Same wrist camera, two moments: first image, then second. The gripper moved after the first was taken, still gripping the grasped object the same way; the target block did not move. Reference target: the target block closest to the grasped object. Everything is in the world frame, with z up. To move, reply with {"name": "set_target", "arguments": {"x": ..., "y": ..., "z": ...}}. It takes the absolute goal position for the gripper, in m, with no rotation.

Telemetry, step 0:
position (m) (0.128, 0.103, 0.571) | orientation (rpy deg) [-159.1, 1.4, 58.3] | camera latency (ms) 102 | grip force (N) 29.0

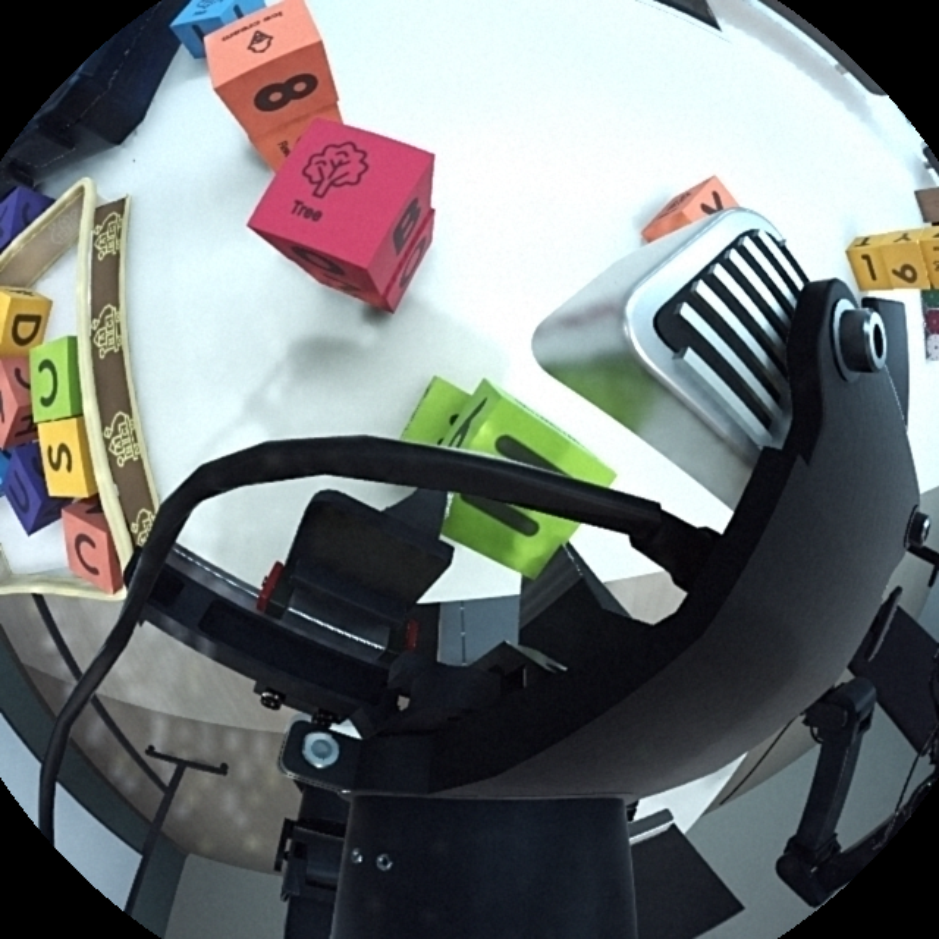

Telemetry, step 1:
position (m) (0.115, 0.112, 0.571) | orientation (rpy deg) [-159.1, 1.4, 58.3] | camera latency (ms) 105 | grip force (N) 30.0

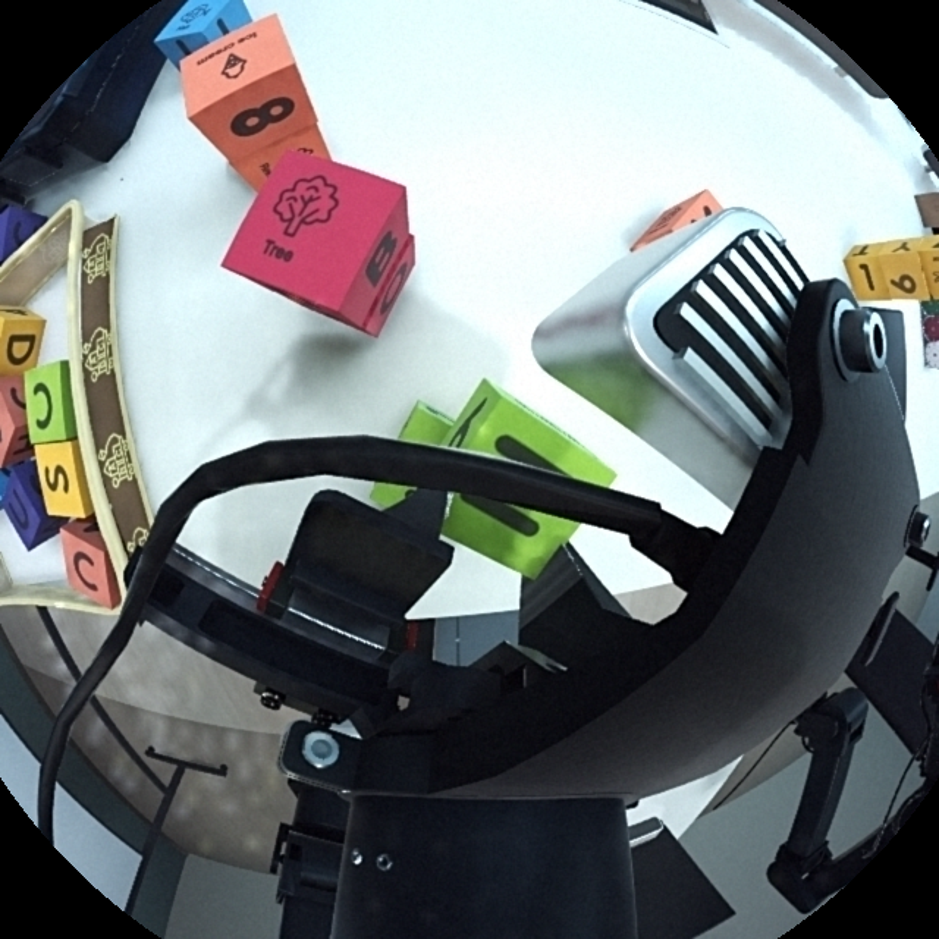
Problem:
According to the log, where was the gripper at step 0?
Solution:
(0.128, 0.103, 0.571)
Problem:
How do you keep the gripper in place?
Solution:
{"name": "set_target", "arguments": {"x": 0.115, "y": 0.112, "z": 0.571}}
